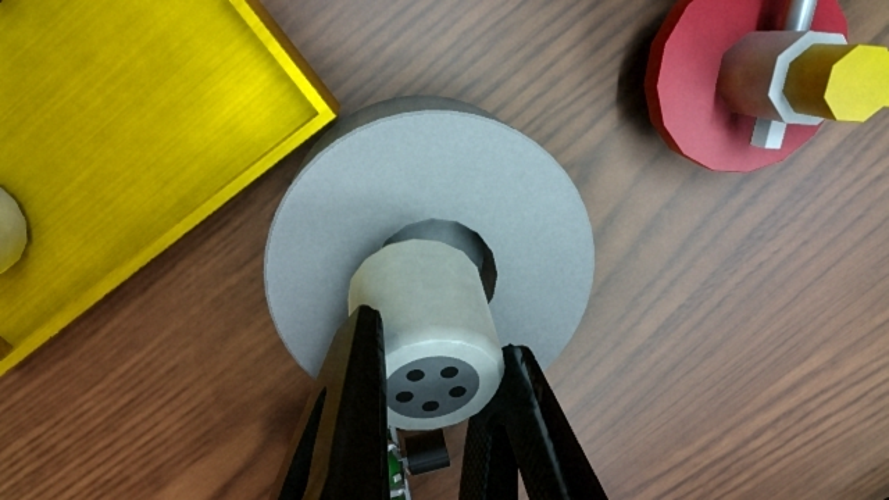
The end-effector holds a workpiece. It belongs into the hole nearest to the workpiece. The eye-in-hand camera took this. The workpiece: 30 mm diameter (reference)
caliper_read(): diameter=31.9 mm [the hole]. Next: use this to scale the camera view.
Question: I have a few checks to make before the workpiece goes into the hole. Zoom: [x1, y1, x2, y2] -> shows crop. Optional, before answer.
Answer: [280, 130, 570, 420]
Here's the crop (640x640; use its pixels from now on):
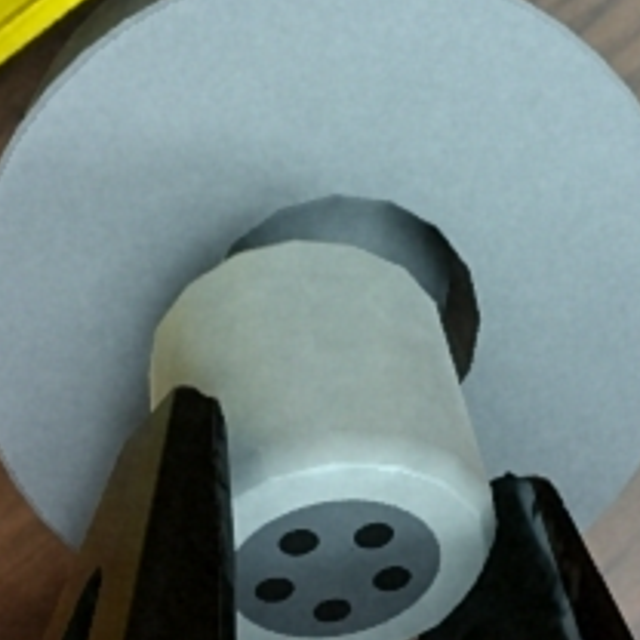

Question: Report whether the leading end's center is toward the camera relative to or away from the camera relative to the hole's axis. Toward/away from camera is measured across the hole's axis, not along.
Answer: Toward

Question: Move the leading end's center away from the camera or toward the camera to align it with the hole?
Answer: Away

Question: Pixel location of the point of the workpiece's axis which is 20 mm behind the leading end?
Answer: (319, 486)

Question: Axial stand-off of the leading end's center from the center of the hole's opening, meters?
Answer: 0.0110 m

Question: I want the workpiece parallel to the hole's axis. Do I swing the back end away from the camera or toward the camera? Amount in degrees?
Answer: Toward, 19.2°

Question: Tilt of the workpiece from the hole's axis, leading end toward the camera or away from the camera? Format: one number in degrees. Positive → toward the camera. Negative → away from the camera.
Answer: 19.2

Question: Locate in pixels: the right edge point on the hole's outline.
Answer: (479, 299)

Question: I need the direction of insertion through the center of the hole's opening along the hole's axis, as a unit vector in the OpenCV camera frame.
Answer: [-0.12, -0.34, 0.93]

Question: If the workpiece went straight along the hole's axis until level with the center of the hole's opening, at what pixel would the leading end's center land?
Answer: (288, 303)

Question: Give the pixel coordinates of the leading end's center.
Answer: (295, 342)

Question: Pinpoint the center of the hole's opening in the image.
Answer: (341, 330)

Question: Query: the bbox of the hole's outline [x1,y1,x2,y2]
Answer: [198, 194, 481, 456]

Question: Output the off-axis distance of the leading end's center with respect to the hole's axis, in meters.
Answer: 0.0069 m
